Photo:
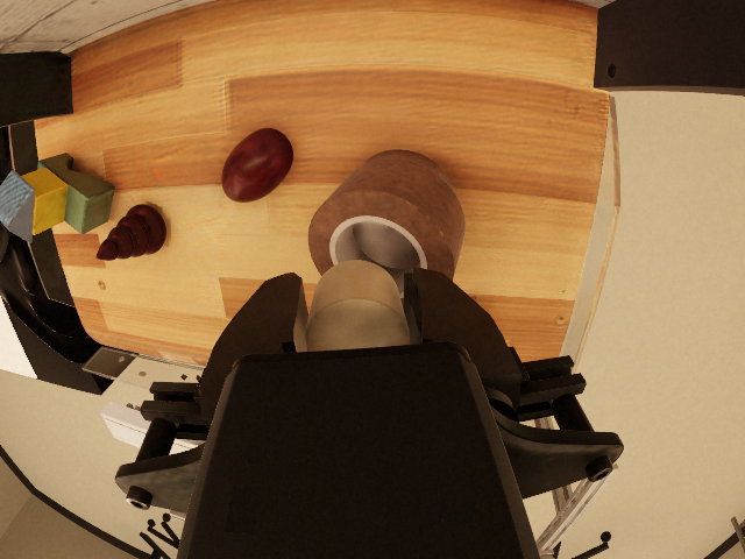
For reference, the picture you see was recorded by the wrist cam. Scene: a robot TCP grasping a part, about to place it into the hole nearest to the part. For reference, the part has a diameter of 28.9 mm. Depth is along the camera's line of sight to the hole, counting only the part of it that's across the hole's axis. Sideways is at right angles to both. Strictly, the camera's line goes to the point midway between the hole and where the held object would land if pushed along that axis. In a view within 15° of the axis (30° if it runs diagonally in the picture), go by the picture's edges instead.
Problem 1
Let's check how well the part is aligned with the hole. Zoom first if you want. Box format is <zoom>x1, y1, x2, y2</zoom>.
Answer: <zoom>260, 190, 480, 410</zoom>
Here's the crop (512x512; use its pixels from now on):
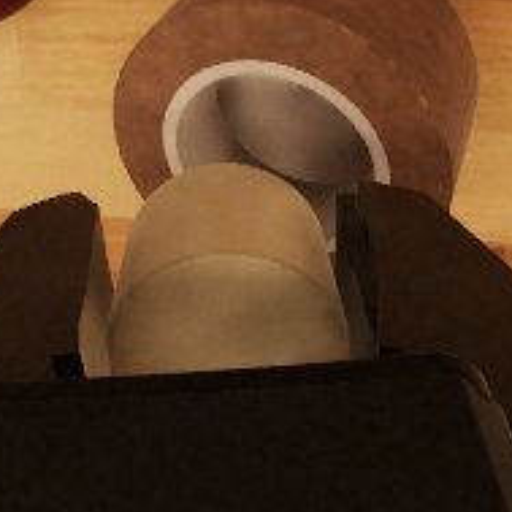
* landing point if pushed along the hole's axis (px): (273, 167)
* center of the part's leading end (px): (225, 254)
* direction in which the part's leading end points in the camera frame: [-0.05, -0.38, 0.93]
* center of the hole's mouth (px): (272, 165)
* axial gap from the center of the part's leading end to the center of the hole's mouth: 21.3 mm

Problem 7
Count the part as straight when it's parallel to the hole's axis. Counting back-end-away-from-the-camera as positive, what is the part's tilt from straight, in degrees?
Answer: -27 degrees

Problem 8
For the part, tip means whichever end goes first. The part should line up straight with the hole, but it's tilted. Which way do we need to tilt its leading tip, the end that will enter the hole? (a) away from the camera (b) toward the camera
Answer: b

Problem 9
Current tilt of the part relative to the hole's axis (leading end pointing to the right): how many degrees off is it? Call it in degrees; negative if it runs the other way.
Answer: -12

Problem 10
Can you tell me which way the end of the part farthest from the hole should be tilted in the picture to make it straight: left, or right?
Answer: Left
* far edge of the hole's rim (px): (237, 228)
